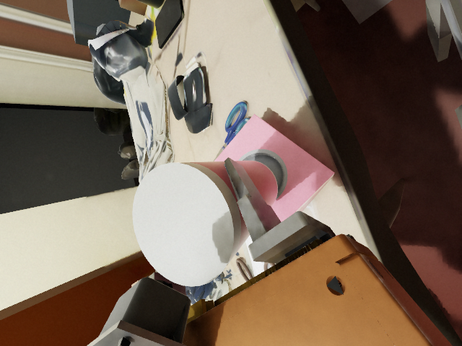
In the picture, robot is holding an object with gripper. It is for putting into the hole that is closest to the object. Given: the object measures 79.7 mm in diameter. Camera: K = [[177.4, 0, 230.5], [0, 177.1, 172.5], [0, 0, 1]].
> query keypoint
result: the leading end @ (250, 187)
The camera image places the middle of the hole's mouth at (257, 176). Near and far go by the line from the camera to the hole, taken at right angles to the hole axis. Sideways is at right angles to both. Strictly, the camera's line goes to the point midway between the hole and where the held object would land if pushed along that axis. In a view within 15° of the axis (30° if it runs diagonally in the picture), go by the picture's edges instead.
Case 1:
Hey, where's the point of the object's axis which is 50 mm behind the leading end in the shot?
(237, 193)
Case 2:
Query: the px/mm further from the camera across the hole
0.6
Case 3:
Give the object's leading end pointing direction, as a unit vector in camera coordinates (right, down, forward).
[0.39, -0.07, 0.92]
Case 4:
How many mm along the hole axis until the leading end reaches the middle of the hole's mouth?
Hard to tell at this size: probably 9 to 39 mm. A closer look would settle it.
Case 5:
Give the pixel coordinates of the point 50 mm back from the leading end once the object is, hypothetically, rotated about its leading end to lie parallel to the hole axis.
(236, 183)
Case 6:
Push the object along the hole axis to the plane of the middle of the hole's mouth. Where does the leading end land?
(256, 189)
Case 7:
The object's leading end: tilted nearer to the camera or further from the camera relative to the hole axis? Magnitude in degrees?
further, 7 deg
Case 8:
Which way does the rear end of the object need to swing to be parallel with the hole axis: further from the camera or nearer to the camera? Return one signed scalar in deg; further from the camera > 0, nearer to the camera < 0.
7
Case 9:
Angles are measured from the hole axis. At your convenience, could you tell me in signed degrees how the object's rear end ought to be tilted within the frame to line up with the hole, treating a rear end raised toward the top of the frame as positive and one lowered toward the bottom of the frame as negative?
+13°
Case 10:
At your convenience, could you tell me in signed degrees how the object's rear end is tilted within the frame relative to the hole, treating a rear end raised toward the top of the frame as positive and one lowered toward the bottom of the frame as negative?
-13°
